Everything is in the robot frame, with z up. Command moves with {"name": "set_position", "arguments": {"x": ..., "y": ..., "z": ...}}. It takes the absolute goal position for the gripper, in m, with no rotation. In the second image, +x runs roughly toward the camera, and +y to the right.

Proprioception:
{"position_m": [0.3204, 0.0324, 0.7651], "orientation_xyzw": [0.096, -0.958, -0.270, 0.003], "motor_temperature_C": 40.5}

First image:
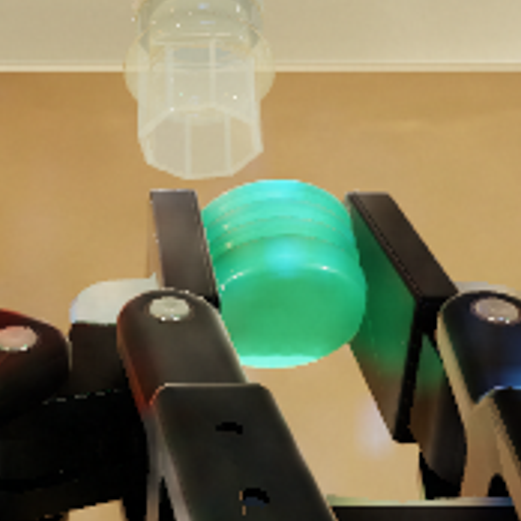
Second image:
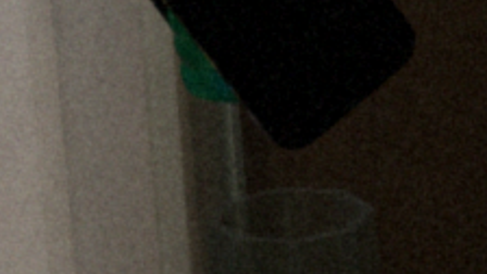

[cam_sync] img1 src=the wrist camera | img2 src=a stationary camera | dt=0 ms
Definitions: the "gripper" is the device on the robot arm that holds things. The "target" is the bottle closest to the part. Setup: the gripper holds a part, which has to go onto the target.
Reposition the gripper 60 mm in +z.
{"name": "set_position", "arguments": {"x": 0.3204, "y": 0.0324, "z": 0.8251}}

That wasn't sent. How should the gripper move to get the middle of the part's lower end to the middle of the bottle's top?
{"name": "set_position", "arguments": {"x": 0.3316, "y": 0.0312, "z": 0.7498}}
